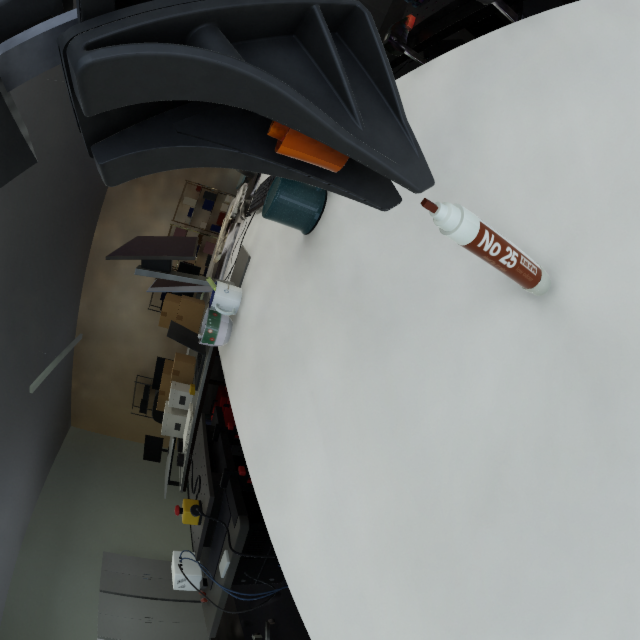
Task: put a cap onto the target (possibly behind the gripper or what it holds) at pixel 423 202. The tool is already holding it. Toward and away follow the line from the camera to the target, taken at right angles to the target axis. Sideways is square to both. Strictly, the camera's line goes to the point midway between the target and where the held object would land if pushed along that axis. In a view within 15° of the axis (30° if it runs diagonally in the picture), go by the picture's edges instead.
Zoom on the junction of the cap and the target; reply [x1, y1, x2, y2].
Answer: [220, 60, 470, 310]
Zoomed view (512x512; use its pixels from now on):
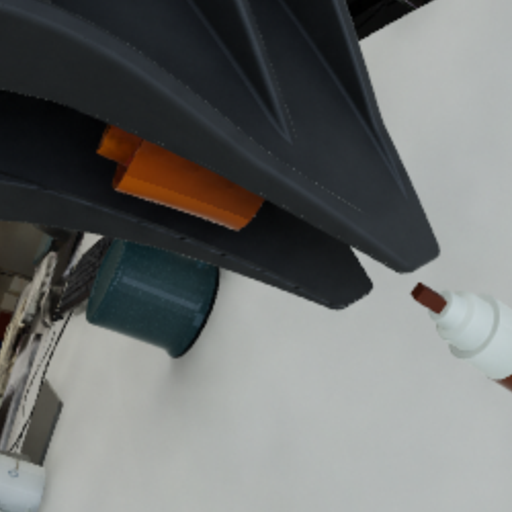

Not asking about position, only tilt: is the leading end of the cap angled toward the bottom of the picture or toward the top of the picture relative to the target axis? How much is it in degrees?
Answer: 0 degrees

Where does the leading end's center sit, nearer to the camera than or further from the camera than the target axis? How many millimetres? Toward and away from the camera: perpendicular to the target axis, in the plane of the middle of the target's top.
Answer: Nearer, 3.8 mm

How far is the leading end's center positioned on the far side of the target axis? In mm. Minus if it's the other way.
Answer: -3.8
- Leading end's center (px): [252, 194]
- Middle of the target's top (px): [416, 290]
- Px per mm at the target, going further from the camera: 2.6
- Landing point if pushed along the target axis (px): [428, 291]
